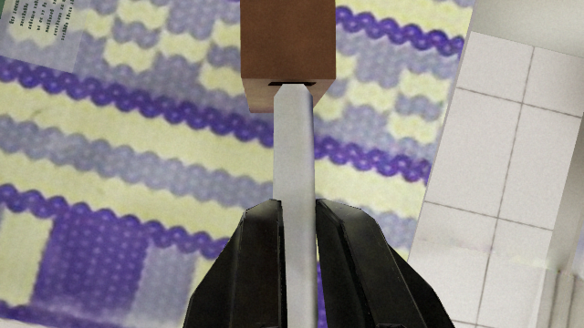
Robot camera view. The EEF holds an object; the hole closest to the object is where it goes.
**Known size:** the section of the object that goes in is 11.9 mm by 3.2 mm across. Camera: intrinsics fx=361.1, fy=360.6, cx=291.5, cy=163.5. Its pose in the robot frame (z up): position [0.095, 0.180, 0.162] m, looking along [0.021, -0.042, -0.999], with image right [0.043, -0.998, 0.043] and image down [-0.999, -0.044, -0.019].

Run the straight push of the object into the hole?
No. Roll the object 6° clockwise, as seen from its tail end. Then slide it straight in.

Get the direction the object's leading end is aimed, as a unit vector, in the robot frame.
[1.00, 0.05, 0.00]

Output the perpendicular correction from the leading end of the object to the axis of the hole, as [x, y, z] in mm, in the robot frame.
[0.0, 0.4, -0.3]

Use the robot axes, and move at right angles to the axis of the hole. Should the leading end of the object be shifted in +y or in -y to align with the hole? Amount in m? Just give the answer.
0.000 m

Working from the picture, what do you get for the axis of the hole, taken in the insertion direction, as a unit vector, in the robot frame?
[1.00, 0.05, 0.00]

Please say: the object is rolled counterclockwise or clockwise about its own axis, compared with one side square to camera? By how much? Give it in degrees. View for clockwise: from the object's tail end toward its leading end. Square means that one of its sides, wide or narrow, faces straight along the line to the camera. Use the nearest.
2° counterclockwise

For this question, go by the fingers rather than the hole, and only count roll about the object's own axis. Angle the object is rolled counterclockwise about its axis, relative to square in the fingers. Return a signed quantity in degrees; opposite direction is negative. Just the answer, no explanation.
6

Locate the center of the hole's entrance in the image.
[291, 84]

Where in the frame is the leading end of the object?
[293, 84]

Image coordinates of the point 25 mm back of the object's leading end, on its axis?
[293, 173]

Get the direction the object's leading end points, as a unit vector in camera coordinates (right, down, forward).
[-0.01, -1.00, 0.02]

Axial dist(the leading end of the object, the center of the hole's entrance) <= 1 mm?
Yes

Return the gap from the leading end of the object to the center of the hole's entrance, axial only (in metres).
0.000

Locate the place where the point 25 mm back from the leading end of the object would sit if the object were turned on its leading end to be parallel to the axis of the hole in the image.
[294, 173]

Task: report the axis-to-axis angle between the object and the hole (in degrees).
0
